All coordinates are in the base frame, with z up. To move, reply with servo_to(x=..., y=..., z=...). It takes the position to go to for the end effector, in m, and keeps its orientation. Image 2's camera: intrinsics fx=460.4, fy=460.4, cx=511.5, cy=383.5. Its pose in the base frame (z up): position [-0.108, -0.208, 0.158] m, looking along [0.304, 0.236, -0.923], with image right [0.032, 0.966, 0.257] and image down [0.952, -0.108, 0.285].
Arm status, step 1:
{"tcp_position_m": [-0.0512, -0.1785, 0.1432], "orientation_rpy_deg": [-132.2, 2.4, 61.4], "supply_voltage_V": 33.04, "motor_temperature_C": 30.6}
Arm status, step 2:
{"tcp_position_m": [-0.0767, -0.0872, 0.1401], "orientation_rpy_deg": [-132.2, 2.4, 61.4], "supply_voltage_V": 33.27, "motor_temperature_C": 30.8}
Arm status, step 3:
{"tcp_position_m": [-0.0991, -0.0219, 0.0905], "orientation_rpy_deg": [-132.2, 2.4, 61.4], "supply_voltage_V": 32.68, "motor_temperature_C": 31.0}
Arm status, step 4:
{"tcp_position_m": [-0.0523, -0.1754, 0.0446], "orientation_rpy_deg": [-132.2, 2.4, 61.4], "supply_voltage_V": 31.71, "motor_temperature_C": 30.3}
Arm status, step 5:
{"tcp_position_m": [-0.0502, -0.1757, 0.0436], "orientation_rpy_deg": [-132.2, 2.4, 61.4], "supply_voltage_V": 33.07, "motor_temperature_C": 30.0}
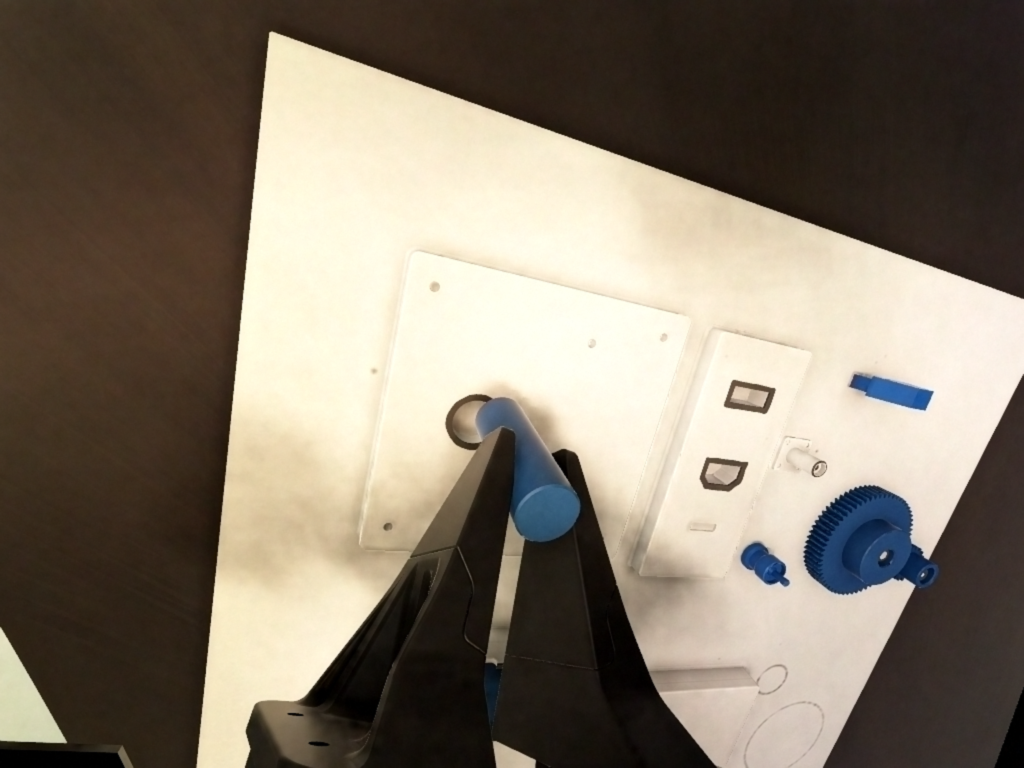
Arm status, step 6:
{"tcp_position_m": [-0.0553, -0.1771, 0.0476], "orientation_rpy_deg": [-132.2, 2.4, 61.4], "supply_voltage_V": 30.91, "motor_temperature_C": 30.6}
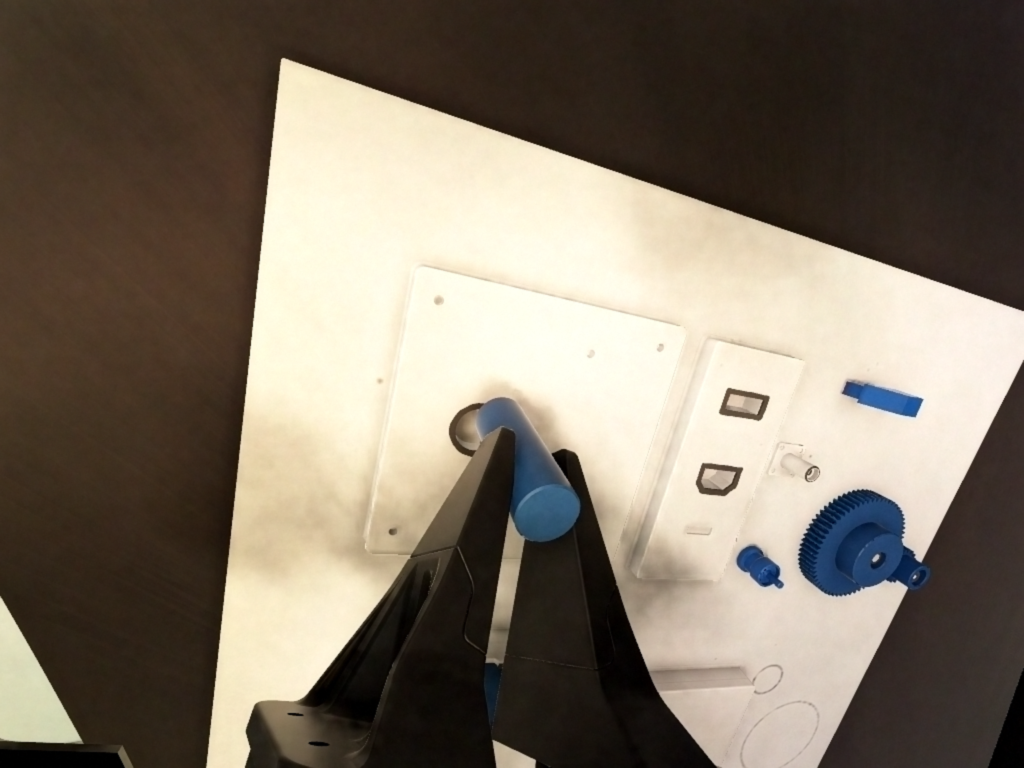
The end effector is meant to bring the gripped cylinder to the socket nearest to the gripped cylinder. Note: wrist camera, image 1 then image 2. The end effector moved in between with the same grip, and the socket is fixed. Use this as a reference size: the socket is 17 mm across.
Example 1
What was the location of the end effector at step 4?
[-0.0523, -0.1754, 0.0446]
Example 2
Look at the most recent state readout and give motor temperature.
30.6 C
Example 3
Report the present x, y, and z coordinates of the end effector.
[-0.0553, -0.1771, 0.0476]
